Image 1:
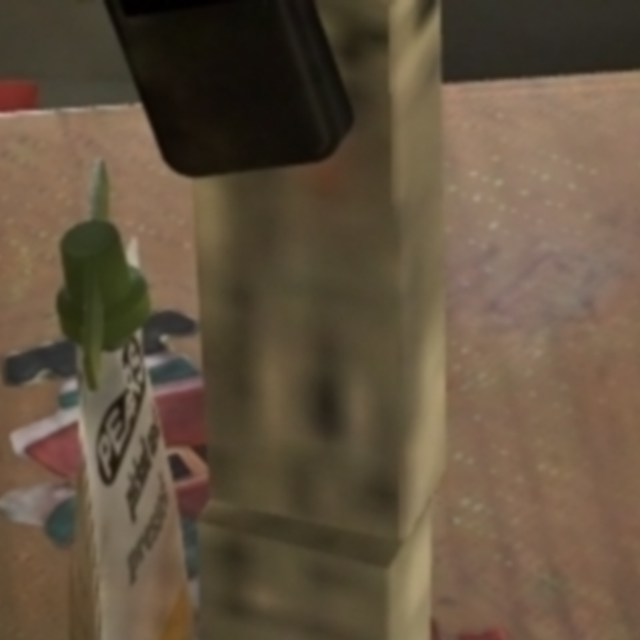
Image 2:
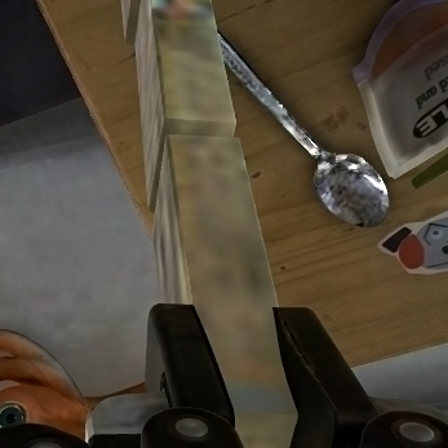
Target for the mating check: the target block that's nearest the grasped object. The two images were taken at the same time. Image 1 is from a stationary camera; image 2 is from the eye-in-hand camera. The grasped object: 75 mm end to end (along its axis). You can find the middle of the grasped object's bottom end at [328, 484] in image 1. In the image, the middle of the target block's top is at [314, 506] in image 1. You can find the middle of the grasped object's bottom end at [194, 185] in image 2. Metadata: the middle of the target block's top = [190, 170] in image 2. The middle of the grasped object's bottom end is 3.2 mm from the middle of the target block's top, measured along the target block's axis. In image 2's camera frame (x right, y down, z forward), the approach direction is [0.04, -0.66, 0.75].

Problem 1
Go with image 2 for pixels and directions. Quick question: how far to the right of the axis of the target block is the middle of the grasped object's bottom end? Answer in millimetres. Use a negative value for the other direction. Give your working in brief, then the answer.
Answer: Leading end at [194, 185], target block at [190, 170]
Gap along the axis ≈ 3.2 mm
Pushed straight on, it lands at [192, 176]
Its miss has a component of 0.8 px to the right
Scale that way ≈ 4.79 px/mm
Offset = 0.8 / 4.79 = 0.2 mm
So: 0.2
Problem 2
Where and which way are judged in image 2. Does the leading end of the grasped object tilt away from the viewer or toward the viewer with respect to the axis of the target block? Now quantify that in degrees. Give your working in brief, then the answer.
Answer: If it were straight, the grasped object would be seen about 37° from end-on
It's seen about 35° from end-on
Its tail end leans 37 - 35 = 2° toward the viewer, so its leading end points away from the viewer
So: 2° away
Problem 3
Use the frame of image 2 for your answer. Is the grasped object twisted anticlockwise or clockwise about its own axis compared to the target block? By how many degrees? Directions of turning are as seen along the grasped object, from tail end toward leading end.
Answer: 1° anticlockwise
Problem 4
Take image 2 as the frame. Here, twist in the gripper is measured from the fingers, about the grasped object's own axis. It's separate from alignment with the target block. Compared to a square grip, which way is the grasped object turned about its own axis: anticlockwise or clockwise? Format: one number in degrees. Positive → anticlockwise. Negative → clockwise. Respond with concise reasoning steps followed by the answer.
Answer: Across its leading end, its midline runs from [158, 183] to [229, 187]
Square in the fingers, that would run from [158, 183] to [229, 186]
So it's rolled about 0°
So: 0
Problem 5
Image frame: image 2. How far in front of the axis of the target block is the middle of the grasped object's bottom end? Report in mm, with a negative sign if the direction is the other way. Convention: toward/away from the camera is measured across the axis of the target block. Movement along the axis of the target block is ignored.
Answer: -1.7
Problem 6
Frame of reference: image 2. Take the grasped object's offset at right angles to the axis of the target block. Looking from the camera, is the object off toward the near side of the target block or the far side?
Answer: Far side
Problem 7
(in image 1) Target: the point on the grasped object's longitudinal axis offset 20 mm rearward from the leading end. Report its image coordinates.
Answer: [322, 351]
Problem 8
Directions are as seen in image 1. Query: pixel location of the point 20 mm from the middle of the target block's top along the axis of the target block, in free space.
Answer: [312, 374]
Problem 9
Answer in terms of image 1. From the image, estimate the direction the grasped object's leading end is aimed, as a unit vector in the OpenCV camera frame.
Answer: [0.02, 0.79, 0.61]
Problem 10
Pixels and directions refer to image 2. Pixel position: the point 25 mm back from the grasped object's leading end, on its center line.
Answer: [206, 260]
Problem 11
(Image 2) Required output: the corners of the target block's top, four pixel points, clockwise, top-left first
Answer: [163, 117], [238, 121], [216, 218], [147, 214]
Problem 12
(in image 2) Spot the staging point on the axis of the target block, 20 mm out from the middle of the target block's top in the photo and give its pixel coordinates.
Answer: [199, 229]
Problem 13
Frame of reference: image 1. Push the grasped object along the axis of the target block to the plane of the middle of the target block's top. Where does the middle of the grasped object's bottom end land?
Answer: [328, 505]
